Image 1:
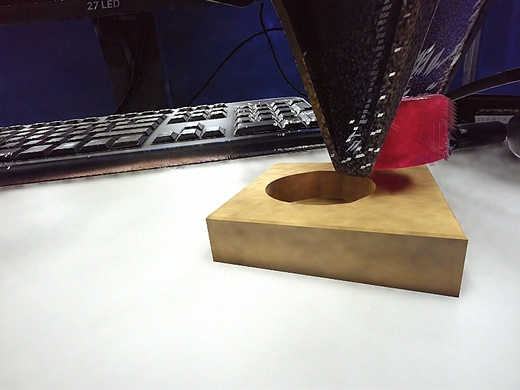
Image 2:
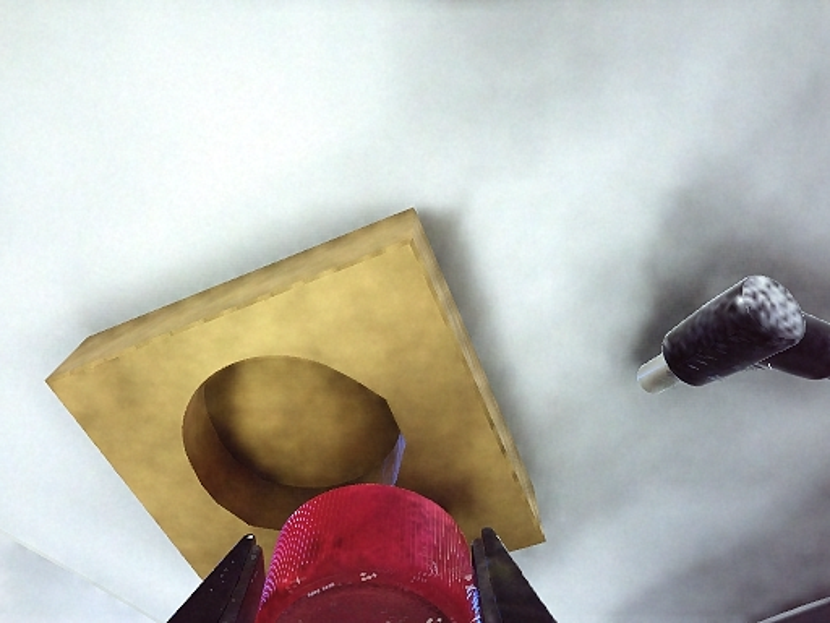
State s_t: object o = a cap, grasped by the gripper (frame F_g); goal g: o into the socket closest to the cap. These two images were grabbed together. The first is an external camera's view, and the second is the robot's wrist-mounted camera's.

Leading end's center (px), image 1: (390, 161)
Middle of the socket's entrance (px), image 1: (319, 185)
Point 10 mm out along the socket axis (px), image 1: (318, 155)
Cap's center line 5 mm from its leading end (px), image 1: (390, 145)
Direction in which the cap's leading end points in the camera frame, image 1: [0.15, 0.95, 0.27]
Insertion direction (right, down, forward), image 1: [0.10, 0.94, 0.33]
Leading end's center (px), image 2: (377, 564)
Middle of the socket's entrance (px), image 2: (293, 451)
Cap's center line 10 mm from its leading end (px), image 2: (373, 614)
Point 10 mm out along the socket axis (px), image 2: (280, 495)
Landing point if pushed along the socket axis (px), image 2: (379, 533)
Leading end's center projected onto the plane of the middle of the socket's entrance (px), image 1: (389, 181)

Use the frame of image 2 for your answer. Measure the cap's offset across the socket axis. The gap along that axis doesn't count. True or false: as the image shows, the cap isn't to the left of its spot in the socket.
True

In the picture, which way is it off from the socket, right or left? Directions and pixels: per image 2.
right

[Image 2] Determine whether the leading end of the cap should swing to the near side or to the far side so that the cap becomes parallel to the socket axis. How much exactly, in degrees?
5° to the near side

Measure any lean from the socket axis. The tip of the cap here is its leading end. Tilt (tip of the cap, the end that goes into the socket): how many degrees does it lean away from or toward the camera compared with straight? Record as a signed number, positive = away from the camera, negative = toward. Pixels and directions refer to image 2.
5°

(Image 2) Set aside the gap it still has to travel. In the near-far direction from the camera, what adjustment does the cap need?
Move it nearer the camera.

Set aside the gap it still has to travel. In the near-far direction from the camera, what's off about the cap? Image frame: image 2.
It's too far from the camera.
